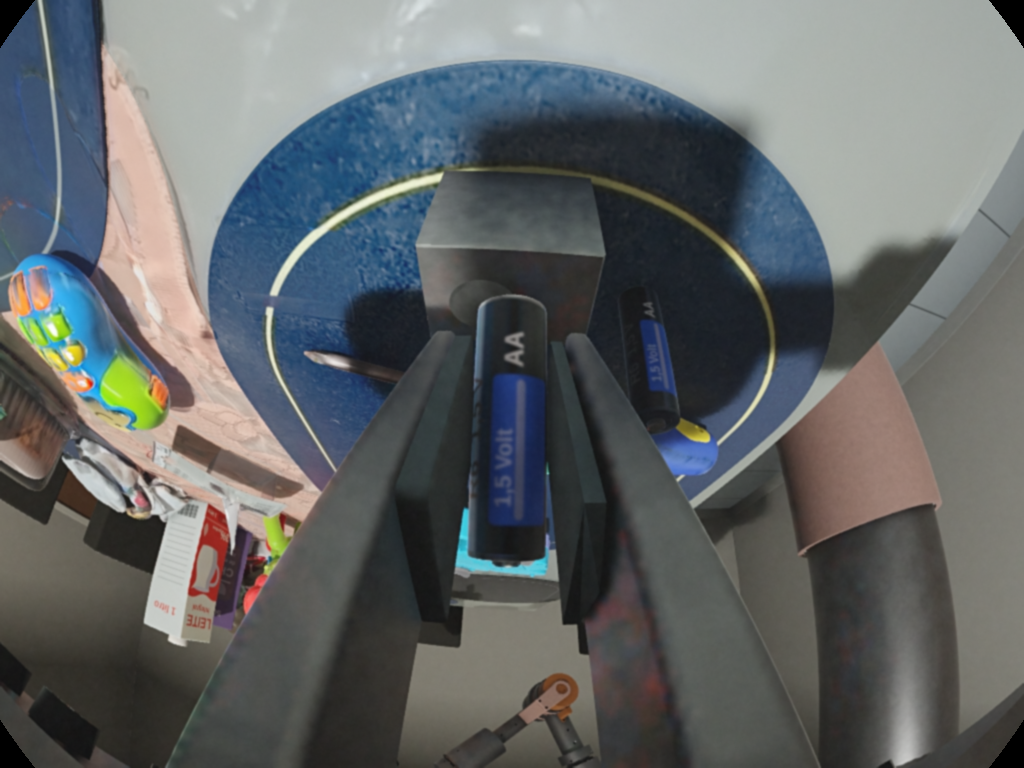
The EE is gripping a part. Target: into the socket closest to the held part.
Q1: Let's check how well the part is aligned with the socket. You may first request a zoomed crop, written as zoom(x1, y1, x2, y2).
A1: zoom(350, 150, 820, 620)
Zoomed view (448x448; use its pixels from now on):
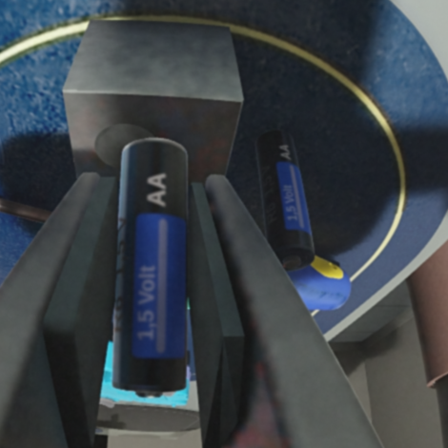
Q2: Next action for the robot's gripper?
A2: Tilt the part's back end 3° to the left and 17° toward the viewer, pivoting on its leading end. Shift the part 6 mm to the left and 8 mm away from the viewer. Then push it straight in.
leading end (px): (154, 151)
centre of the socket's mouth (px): (126, 148)
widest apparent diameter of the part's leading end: 65 px
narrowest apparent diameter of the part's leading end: 30 px
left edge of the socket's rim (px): (94, 145)
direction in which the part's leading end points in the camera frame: [0.02, -0.95, 0.30]
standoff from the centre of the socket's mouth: 8 mm
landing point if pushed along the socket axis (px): (156, 127)
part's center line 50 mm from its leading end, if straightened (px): (137, 390)
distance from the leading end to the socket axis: 10 mm
